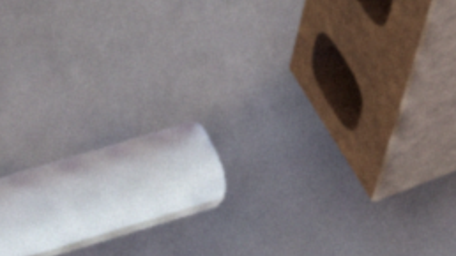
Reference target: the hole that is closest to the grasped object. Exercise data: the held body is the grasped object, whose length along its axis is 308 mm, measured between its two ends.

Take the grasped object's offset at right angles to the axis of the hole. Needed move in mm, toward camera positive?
-4 mm

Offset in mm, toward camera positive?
4 mm

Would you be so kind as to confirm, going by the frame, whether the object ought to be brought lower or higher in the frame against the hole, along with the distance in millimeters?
Higher, 4 mm

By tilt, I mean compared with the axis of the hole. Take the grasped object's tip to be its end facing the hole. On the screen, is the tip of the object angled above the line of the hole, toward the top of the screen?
No

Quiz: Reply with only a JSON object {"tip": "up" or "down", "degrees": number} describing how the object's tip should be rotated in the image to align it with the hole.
{"tip": "up", "degrees": 3}

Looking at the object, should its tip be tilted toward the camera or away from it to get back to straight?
away

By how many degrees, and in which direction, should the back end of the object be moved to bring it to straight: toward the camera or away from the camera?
6°, toward the camera
